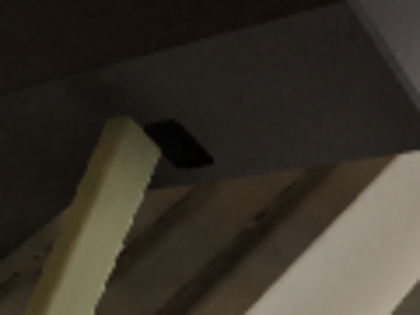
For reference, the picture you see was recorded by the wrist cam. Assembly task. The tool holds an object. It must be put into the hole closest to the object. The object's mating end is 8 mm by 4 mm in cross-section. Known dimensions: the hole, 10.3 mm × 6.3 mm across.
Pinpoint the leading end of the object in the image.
(135, 133)
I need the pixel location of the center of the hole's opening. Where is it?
(177, 145)
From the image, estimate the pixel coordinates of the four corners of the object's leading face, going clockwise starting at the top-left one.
(105, 116), (129, 111), (165, 149), (141, 153)
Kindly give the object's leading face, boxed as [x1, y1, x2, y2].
[105, 111, 165, 153]
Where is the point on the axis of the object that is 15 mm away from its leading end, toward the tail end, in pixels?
(92, 235)
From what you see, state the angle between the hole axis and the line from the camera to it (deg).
58.7
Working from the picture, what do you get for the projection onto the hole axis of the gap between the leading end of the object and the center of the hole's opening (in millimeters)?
2.8
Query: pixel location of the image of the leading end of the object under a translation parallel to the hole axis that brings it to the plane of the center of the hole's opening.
(142, 114)
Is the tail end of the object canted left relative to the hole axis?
Yes
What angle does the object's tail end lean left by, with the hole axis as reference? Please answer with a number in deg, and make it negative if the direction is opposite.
2.8
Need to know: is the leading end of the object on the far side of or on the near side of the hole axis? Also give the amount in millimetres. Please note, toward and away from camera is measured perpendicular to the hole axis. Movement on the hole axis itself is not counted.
4.4 mm to the near side
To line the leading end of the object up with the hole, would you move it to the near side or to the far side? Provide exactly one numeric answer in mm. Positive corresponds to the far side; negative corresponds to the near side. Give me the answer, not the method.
4.4
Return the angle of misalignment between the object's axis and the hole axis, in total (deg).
3.0
